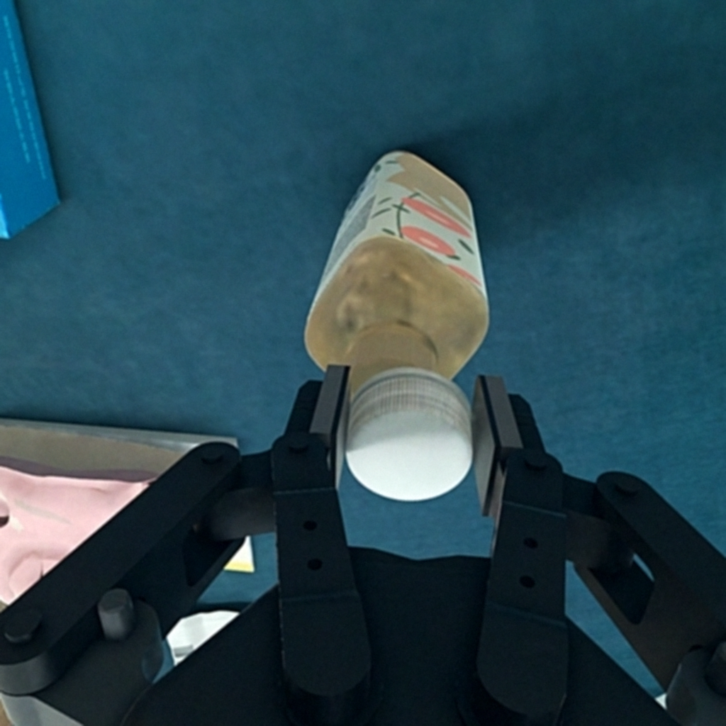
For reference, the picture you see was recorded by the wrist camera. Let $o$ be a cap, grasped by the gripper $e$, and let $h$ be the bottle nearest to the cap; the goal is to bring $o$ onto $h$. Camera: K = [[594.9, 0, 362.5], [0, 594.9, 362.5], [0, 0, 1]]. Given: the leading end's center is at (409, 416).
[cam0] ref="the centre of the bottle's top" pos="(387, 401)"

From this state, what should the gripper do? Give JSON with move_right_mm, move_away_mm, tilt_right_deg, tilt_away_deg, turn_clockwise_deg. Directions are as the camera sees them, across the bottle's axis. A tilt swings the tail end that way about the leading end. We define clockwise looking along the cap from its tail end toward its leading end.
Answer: {"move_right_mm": -7.1, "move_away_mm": -3.1, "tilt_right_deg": -1, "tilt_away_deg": -2, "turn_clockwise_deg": 0}
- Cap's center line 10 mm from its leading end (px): (408, 438)
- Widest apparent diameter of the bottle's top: 102 px
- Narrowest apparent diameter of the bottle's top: 82 px
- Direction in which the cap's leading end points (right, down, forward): [0.07, -0.57, 0.82]
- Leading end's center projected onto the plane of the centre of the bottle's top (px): (409, 410)
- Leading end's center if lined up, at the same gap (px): (386, 406)
